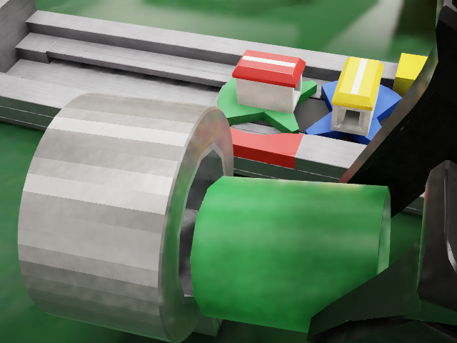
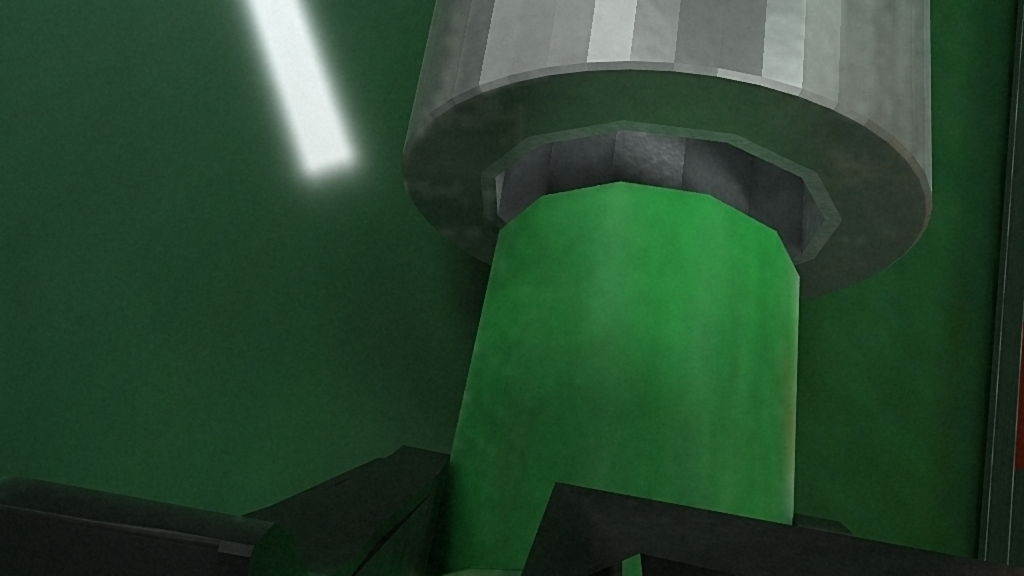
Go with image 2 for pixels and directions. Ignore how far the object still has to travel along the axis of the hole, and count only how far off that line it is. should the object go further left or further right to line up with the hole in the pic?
further right

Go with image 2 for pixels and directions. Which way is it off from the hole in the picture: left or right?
Left

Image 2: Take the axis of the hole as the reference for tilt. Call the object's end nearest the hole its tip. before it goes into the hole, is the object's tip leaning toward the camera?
no

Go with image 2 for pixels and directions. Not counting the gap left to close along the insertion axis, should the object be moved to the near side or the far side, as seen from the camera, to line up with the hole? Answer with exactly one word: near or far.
near

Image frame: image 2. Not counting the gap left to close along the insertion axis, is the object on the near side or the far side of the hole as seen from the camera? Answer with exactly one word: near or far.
far
